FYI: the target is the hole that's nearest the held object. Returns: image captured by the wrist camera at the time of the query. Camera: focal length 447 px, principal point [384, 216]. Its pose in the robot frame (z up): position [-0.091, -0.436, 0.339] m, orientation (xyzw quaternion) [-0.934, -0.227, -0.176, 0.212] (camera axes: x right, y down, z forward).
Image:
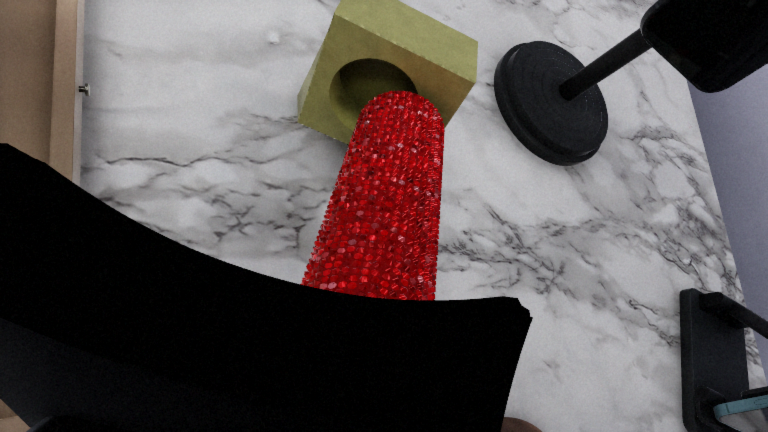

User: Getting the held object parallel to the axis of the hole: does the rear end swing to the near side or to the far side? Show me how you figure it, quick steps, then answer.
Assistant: If it were straight, the held object would be seen about 37° from end-on
It's seen about 32° from end-on
Its rear end leans 37 - 32 = 5° to the near side, so its leading end points to the far side
Answer: far side
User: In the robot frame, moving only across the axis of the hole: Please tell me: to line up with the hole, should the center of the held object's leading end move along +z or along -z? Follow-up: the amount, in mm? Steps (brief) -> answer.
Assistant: Move right ≈ -15.1 mm, along [0.95, 0.15, 0.28]
Move to the far side ≈ -6.8 mm, along [0.31, -0.23, -0.92]
z: -15.1 × 0.28 + -6.8 × -0.92 = 2.0 mm
Answer: +z, 2.0 mm
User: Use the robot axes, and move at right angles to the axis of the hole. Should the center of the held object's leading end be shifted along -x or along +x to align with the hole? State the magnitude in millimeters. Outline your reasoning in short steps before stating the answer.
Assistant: Move right ≈ -15.1 mm, along [0.95, 0.15, 0.28]
Move to the far side ≈ -6.8 mm, along [0.31, -0.23, -0.92]
x: -15.1 × 0.95 + -6.8 × 0.31 = -16.5 mm
Answer: -x, 16.5 mm
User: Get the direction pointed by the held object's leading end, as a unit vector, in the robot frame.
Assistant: [-0.05, 0.94, -0.35]
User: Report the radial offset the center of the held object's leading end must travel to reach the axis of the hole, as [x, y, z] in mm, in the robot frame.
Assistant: [-16.4, -0.6, 2.0]
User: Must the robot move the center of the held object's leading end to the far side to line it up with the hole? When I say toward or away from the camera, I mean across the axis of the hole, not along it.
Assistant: no
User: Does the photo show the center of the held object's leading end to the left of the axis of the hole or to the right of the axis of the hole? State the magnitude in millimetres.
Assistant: right, 15.1 mm
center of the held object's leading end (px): [401, 127]
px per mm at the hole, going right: 2.2
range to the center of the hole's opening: 20.6 cm
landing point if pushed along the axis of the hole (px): [402, 122]
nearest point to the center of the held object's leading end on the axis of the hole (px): [372, 105]
